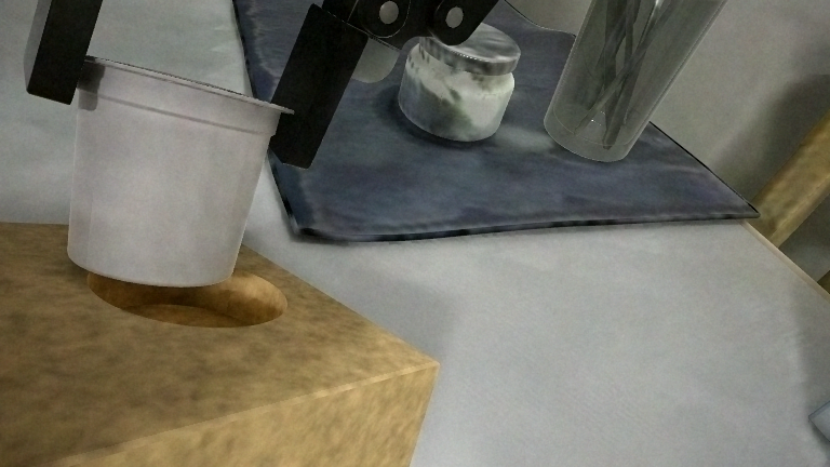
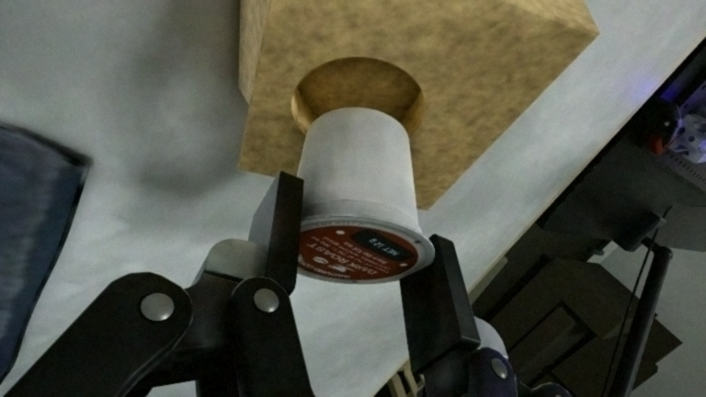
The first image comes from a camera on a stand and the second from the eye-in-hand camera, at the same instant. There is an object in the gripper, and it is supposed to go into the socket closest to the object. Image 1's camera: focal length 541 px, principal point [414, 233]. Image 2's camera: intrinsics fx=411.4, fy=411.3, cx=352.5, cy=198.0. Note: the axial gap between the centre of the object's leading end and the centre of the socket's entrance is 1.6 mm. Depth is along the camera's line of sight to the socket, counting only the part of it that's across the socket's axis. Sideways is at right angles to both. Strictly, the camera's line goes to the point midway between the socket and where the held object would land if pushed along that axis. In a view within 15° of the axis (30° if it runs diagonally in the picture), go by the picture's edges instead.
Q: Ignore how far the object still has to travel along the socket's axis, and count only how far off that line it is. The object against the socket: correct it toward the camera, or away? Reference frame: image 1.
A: toward the camera

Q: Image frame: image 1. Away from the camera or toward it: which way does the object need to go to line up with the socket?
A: toward

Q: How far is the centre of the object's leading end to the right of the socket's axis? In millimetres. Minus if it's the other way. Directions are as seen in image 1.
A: -9.8

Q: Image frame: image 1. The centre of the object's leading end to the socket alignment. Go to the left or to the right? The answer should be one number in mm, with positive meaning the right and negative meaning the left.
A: 9.8

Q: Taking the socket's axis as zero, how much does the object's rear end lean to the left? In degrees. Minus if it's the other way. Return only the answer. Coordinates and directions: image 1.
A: 1

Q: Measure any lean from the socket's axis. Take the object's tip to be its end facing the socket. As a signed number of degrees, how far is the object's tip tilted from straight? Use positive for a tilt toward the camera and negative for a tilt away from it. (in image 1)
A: +3°

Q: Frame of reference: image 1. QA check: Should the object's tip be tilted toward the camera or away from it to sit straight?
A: The tip should be tilted 3° away from the camera.
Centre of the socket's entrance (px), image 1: [194, 287]
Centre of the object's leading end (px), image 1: [154, 263]
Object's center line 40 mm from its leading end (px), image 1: [183, 102]
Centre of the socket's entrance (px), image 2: [358, 112]
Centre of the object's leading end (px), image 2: [357, 141]
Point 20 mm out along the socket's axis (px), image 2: [356, 158]
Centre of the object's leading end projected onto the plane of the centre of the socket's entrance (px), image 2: [357, 138]
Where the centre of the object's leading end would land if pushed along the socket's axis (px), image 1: [153, 269]

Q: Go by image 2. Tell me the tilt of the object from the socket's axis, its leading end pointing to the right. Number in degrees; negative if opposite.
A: 1
